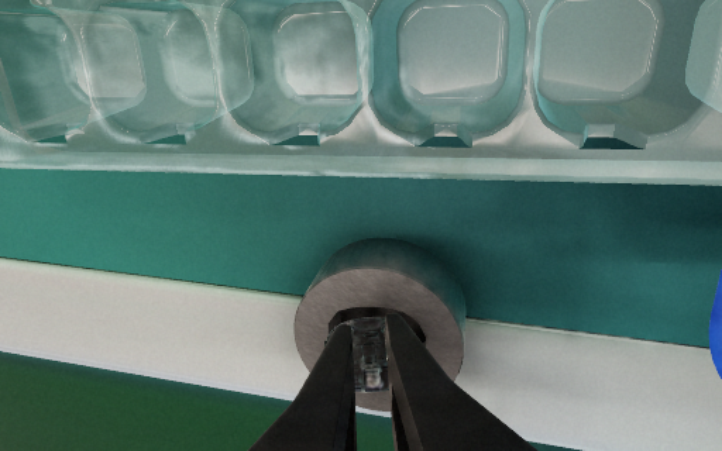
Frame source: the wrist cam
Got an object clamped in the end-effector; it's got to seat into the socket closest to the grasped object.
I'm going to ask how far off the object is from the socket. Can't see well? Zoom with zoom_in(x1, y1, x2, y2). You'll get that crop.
zoom_in(260, 230, 460, 430)
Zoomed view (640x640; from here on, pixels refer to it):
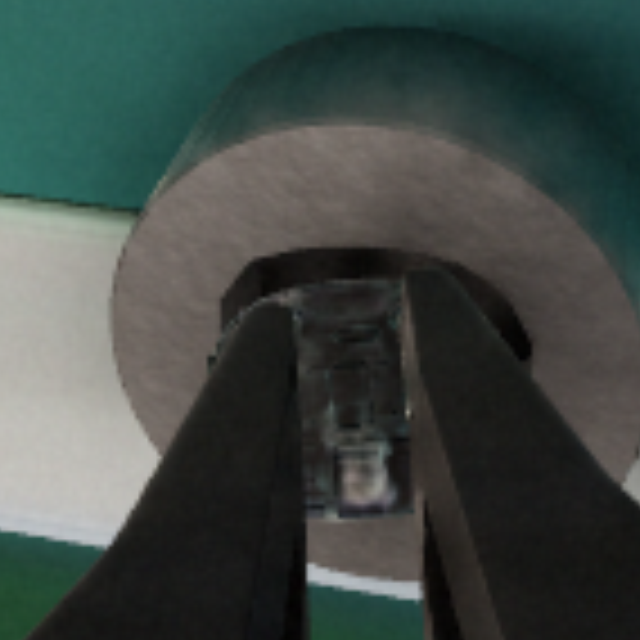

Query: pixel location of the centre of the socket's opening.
(371, 367)

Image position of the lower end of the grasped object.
(356, 399)

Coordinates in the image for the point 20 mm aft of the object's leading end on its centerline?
(366, 545)

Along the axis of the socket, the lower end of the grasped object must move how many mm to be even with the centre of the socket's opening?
4 mm

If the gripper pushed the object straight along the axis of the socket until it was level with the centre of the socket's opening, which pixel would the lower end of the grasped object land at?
(366, 369)

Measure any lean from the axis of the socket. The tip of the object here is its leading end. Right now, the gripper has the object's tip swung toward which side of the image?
Left

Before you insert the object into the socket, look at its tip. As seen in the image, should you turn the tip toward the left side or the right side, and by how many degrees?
The right side, 10.6 degrees

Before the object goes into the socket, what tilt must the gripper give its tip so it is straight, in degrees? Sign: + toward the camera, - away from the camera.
+11.5°

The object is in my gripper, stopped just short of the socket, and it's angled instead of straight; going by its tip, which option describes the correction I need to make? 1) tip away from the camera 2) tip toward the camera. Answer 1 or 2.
2

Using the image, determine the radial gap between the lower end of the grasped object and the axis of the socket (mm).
0 mm
